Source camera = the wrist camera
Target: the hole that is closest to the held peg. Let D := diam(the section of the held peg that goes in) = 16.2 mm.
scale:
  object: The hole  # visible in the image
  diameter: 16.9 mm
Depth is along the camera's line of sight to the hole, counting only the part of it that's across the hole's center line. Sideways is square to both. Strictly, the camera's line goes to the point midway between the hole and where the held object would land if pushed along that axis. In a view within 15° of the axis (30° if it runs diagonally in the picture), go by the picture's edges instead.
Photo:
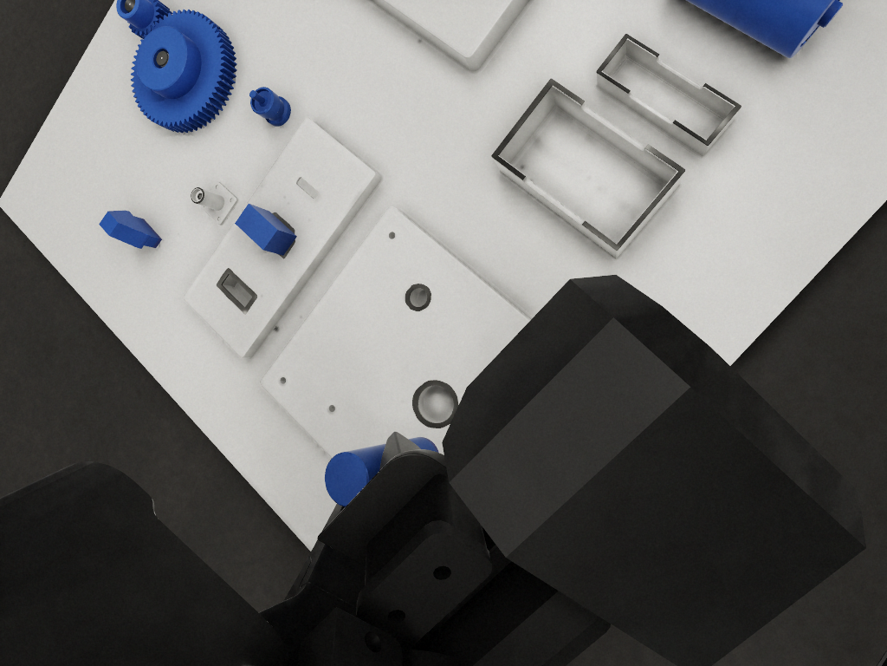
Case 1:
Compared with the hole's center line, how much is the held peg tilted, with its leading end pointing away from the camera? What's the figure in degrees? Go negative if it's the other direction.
-5

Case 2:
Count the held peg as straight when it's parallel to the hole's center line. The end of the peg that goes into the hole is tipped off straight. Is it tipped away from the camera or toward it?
toward
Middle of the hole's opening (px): (435, 404)
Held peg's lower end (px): (421, 458)
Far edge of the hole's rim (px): (419, 411)
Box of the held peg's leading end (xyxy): [403, 436, 440, 479]
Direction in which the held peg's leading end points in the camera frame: [0.43, 0.08, 0.90]
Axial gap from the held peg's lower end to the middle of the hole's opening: 36.3 mm
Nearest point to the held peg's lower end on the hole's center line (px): (406, 414)
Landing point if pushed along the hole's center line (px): (449, 441)
